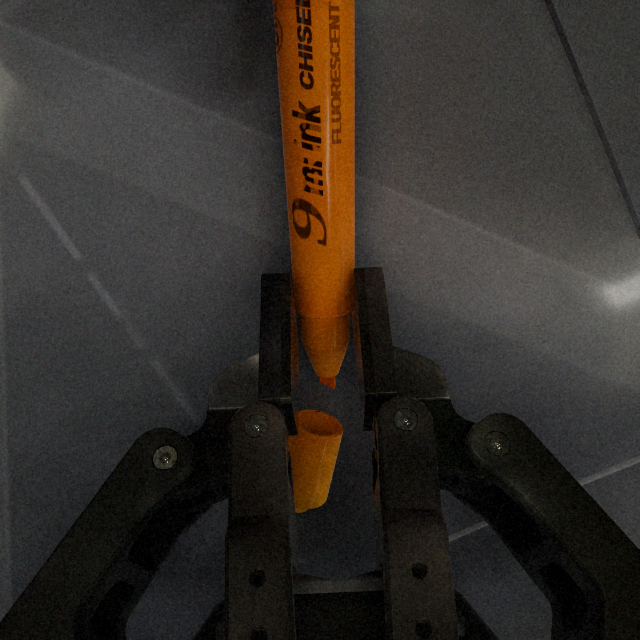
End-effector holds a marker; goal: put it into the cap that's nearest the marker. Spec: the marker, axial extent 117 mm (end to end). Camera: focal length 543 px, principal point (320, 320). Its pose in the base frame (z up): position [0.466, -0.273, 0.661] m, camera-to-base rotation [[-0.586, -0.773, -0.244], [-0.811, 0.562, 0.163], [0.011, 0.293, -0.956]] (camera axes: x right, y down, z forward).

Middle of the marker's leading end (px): (329, 387)
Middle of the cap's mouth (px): (318, 422)
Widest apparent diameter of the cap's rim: 45 px
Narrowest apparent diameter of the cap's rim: 22 px
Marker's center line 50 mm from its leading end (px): (323, 222)
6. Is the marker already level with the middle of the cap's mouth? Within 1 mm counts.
No
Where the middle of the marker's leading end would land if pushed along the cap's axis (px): (320, 420)
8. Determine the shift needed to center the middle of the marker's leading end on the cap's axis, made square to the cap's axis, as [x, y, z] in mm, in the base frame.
[0.4, 0.5, 1.7]
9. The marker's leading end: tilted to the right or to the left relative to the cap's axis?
Right
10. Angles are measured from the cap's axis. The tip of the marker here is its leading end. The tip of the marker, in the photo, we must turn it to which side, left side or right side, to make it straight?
left
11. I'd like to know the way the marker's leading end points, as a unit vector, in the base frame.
[-0.83, 0.55, -0.13]
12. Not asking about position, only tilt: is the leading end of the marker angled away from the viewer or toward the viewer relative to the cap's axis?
Away
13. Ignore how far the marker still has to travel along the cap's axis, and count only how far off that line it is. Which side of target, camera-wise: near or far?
Far.
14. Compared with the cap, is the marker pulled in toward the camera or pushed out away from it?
Pushed out
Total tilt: 17°
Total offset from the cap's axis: 2 mm
